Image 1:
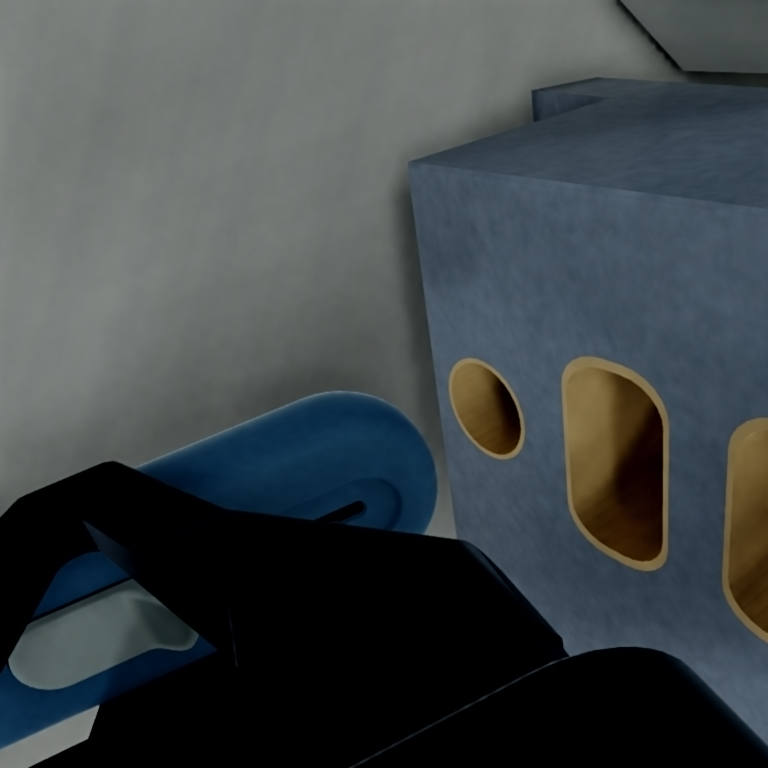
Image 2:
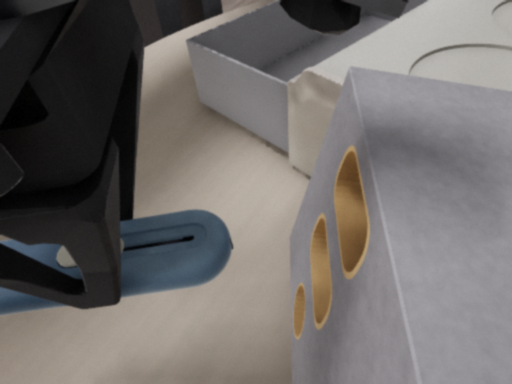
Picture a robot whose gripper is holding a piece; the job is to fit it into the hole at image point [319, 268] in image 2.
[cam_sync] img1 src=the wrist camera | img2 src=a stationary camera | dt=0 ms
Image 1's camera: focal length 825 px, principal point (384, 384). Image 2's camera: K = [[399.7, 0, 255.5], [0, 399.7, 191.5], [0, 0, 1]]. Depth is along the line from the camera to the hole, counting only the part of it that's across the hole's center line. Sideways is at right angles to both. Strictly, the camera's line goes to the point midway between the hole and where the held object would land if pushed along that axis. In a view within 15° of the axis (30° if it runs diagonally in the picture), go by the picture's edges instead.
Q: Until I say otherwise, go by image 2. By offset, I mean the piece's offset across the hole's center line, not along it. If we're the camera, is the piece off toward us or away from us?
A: away from us
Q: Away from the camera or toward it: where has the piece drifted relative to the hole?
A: Away from it
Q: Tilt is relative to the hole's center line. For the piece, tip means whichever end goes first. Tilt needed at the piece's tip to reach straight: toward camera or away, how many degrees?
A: Away, 11°
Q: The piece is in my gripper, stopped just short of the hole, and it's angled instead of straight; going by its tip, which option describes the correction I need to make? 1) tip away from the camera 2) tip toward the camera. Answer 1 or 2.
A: 1
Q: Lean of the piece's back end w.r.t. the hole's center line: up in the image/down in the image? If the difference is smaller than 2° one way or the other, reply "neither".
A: Down
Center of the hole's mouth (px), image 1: (613, 466)
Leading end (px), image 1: (429, 452)
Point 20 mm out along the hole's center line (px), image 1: (529, 520)
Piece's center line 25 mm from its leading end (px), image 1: (275, 518)
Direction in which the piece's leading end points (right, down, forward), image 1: [0.91, -0.37, 0.18]
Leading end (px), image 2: (231, 240)
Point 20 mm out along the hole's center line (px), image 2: (261, 261)
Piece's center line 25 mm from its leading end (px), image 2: (165, 251)
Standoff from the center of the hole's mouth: 30.3 mm
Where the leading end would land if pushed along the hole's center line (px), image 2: (310, 250)
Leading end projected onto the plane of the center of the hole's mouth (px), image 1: (566, 378)
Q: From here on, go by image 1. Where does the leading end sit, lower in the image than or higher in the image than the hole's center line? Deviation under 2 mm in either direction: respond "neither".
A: Higher
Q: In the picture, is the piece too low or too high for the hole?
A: It's too high in the picture.
